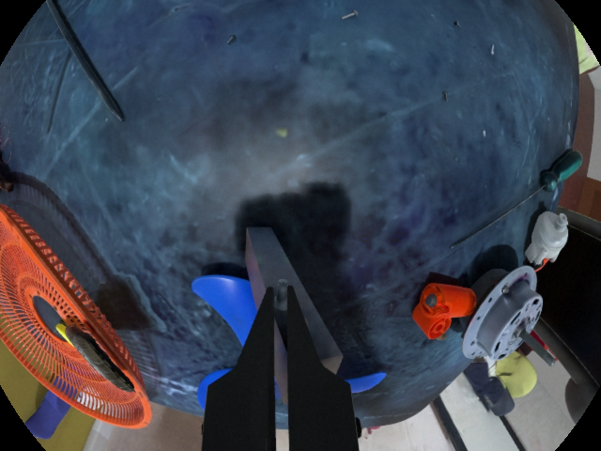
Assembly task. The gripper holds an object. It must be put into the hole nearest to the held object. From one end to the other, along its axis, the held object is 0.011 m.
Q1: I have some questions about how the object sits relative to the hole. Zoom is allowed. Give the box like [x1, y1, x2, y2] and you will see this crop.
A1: [230, 240, 330, 340]
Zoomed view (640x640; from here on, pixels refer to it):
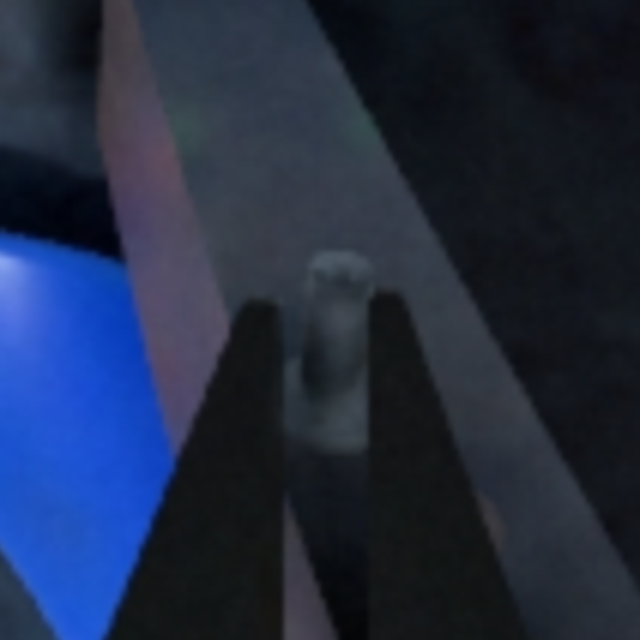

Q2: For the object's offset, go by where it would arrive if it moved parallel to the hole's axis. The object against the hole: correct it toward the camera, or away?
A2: toward the camera

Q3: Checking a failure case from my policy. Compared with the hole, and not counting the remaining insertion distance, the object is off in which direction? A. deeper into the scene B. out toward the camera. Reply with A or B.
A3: A

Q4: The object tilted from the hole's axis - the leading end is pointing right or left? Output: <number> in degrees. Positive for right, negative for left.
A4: -1

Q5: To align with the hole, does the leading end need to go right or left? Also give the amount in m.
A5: right, 0.0062 m

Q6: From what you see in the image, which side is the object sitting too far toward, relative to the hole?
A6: The left

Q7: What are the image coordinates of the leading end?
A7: (323, 427)

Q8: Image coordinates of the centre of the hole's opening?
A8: (436, 525)

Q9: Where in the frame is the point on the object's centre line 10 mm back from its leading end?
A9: (342, 279)

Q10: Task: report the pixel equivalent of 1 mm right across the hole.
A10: 20.5

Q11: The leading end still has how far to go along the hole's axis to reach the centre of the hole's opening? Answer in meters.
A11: 0.0022 m

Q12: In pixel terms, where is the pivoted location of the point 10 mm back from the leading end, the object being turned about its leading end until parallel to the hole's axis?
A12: (342, 266)

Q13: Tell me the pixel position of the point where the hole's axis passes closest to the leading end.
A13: (442, 493)

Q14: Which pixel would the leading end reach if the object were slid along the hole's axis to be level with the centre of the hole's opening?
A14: (319, 459)

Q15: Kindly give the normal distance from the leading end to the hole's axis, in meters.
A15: 0.0073 m
